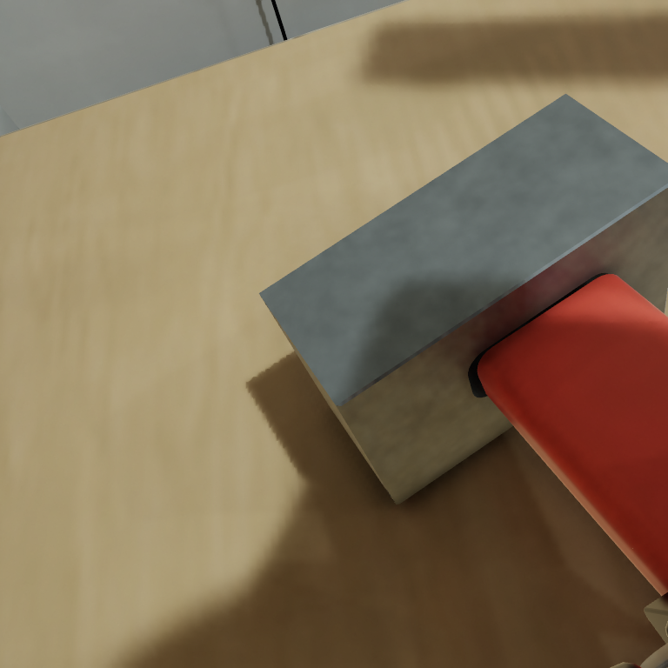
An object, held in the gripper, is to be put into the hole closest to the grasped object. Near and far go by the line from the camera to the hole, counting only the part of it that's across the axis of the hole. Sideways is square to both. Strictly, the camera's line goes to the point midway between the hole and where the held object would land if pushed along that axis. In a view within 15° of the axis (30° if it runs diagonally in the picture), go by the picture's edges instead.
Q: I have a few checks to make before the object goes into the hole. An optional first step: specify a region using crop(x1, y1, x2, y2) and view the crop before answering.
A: crop(318, 160, 668, 510)
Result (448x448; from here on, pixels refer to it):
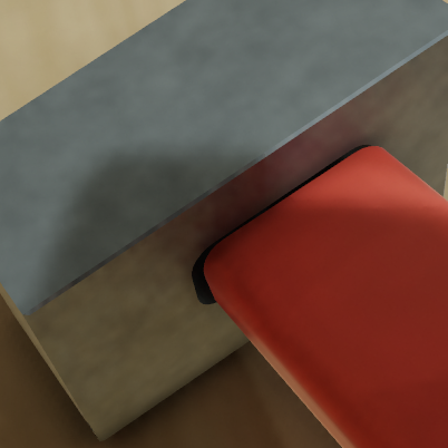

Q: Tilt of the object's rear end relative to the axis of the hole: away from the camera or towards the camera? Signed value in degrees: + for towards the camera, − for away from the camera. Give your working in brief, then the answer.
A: Leading end at (298, 226)
30 mm back along its center line: (399, 325)
If it were straight, that would be at (406, 333)
The difference has a component of 8.2 px towards the camera
At about 1.83 px/mm, that's 8.2 / 1.83 = 4.5 mm
Its rear end leans asin(4.5 / 30) = 9° that way, so its leading end points away from the camera
So: 9

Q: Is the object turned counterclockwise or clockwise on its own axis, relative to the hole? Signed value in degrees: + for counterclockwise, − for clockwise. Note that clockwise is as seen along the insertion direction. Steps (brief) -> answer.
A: Across its leading end, its midline runs from (208, 286) to (387, 167)
Matched to the hole, that would run from (207, 283) to (388, 170)
So it's rolled about 3° counterclockwise
So: 3
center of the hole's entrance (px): (285, 226)
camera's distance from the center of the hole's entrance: 20.1 cm
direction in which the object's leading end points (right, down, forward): [-0.40, -0.58, 0.71]
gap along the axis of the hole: 2.2 mm
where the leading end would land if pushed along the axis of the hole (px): (291, 219)
